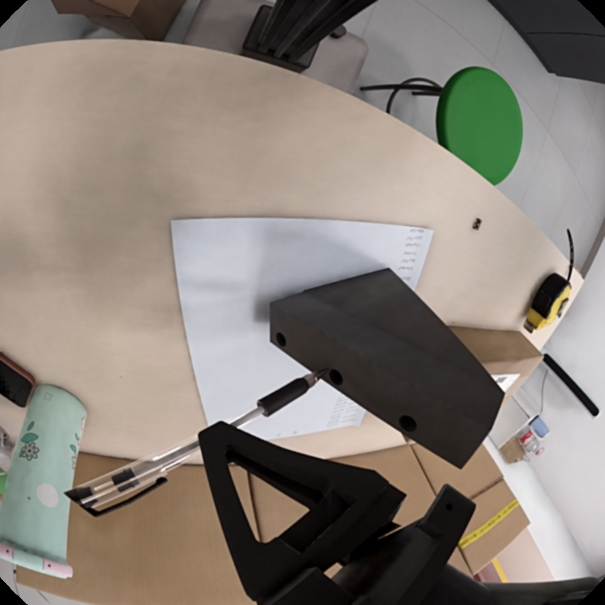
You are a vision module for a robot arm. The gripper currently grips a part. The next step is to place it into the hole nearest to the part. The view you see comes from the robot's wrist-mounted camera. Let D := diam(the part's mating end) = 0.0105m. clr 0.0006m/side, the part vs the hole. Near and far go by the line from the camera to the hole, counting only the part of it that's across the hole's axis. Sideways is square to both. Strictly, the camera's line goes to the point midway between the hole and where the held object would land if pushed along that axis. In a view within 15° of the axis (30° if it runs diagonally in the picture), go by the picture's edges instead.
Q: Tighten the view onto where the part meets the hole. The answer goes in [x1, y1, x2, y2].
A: [270, 320, 370, 420]
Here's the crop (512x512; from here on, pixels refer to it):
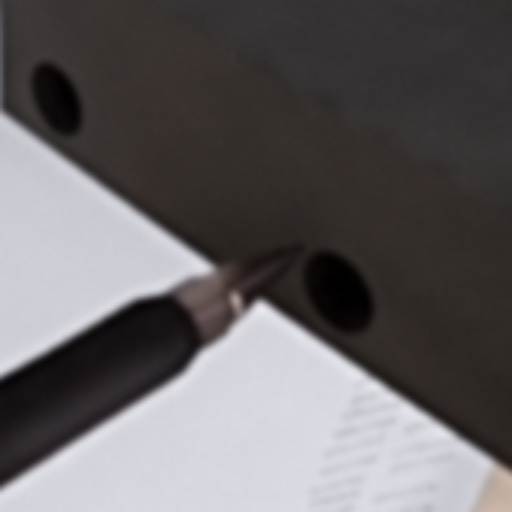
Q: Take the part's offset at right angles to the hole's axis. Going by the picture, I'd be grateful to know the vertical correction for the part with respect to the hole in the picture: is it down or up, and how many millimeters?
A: Down, 7 mm
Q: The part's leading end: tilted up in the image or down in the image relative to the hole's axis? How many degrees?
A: up, 1°
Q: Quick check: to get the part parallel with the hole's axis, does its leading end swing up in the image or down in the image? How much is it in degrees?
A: down, 1°
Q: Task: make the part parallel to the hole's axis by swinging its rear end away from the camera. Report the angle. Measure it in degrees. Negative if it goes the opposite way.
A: 0
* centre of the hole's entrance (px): (337, 293)
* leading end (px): (302, 246)
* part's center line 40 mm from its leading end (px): (56, 399)
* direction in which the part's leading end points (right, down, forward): [0.72, -0.28, 0.64]
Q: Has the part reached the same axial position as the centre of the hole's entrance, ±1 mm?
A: yes
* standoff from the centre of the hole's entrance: 0 mm
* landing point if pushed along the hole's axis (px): (304, 244)
